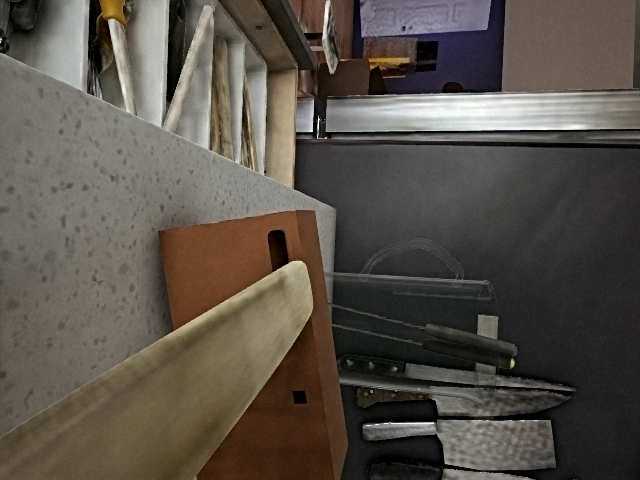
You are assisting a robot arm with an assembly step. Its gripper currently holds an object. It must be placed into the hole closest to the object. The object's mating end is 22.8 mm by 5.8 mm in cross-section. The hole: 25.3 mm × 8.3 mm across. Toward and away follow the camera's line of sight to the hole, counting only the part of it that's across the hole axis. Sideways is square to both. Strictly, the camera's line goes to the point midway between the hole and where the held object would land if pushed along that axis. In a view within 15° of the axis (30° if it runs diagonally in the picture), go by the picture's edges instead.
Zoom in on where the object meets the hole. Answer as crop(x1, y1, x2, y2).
crop(190, 190, 390, 390)
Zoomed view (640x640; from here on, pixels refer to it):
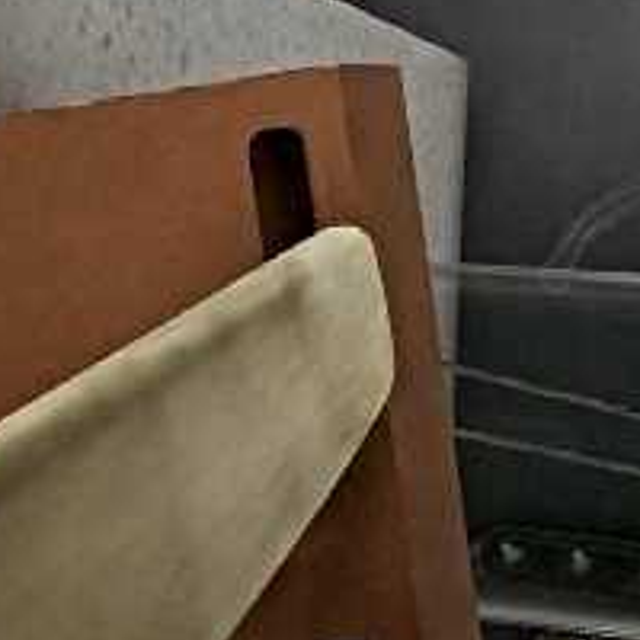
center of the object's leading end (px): (367, 301)
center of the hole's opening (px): (285, 217)
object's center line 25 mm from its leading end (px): (314, 352)
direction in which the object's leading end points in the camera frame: [0.19, -0.11, 0.98]
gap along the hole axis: 16 mm
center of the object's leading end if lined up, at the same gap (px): (248, 230)
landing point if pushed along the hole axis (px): (395, 281)
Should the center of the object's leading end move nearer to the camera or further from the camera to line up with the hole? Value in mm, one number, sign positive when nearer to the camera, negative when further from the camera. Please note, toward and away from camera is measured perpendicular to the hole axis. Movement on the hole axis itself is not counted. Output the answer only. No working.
-10
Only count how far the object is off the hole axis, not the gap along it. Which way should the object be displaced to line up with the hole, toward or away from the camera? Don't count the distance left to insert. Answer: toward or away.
away
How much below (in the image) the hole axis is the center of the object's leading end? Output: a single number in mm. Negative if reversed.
15
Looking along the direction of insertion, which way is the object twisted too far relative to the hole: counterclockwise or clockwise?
counterclockwise
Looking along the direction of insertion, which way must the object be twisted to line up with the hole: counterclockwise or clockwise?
clockwise
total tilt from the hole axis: 3°
